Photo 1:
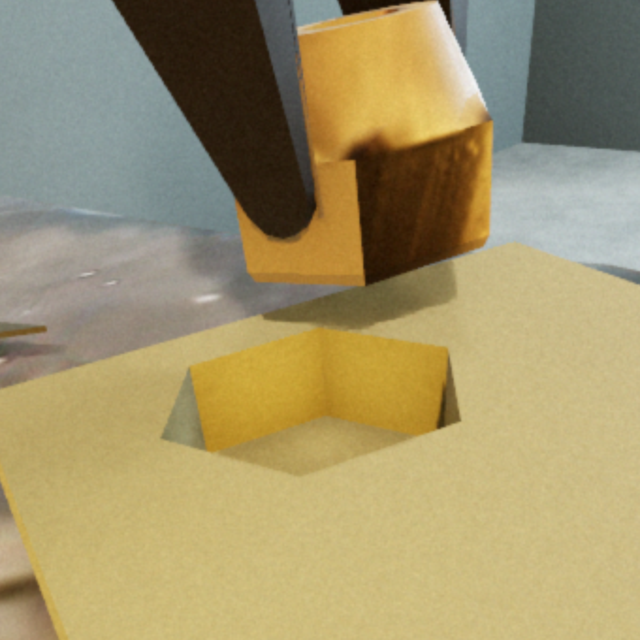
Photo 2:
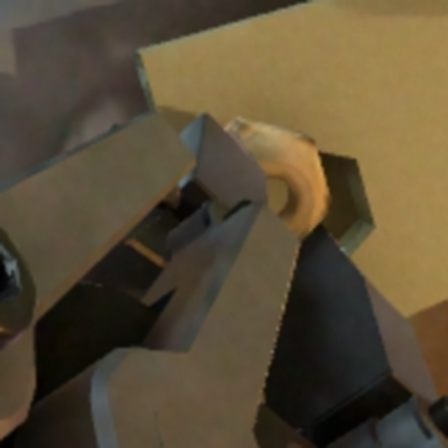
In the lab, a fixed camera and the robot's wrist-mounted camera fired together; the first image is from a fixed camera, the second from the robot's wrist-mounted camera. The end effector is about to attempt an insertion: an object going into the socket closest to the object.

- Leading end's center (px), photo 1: (367, 246)
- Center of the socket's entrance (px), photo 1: (311, 390)
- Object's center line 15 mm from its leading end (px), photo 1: (353, 66)
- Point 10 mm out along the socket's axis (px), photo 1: (301, 286)
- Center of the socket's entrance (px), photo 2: (304, 216)
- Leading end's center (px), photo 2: (253, 182)
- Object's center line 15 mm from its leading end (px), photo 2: (268, 199)
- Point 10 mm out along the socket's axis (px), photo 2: (318, 225)
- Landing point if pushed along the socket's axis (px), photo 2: (244, 176)
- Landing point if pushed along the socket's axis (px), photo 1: (369, 329)
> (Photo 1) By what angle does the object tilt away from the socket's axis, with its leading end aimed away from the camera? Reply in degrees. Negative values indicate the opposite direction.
-1.6
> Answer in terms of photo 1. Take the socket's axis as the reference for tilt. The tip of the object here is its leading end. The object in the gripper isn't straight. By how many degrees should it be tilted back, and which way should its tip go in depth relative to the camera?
1.6°, tip away from the camera
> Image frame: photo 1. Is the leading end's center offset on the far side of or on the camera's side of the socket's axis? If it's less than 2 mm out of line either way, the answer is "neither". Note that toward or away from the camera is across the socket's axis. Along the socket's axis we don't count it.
Far side
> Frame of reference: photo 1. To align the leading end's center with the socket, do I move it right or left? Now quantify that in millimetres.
Left, 6.8 mm
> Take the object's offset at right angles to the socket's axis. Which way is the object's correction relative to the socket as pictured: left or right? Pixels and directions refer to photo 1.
Left
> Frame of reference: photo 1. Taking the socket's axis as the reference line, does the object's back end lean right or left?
Left
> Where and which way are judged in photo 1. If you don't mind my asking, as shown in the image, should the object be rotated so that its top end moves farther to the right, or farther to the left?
Its top end should move 3.0° farther to the right.
